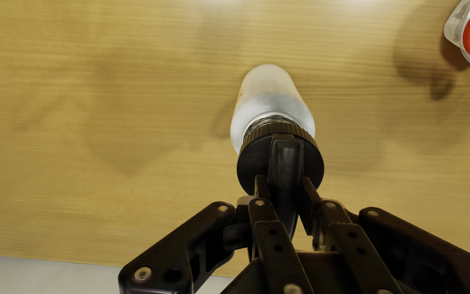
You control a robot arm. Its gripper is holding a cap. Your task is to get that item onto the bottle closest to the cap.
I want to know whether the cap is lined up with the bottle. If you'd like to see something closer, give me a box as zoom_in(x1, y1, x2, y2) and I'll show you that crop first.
zoom_in(220, 80, 380, 240)
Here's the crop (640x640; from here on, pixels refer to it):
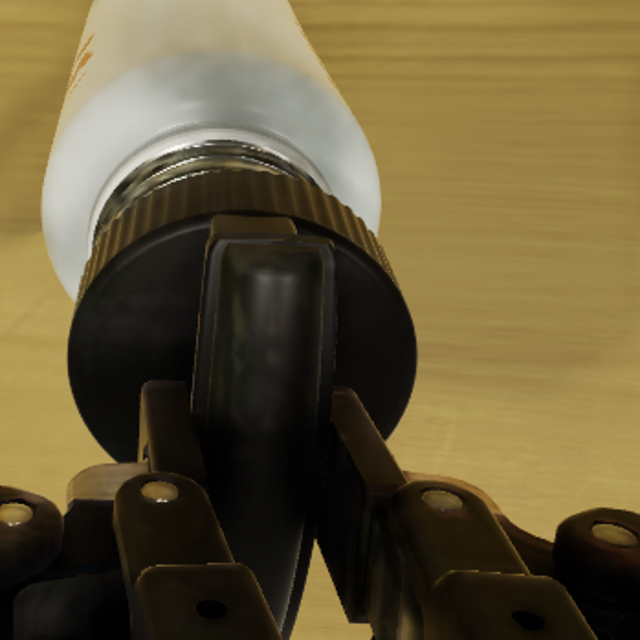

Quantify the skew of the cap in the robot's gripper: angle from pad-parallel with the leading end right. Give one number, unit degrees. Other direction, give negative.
4

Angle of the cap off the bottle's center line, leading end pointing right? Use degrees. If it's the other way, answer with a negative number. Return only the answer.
1

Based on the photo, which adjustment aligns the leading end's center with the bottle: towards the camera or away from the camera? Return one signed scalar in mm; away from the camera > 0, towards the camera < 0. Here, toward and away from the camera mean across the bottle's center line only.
3

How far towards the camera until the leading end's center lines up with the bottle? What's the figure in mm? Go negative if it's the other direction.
-3
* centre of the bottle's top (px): (217,284)
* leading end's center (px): (233,314)
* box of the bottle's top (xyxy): [94, 168, 343, 388]
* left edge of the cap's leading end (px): (79,331)
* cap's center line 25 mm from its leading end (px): (239,378)
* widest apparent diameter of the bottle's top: 250 px
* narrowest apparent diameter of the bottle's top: 218 px
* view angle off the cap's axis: 30°
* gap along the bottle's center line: 20 mm
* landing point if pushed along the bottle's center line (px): (227,271)
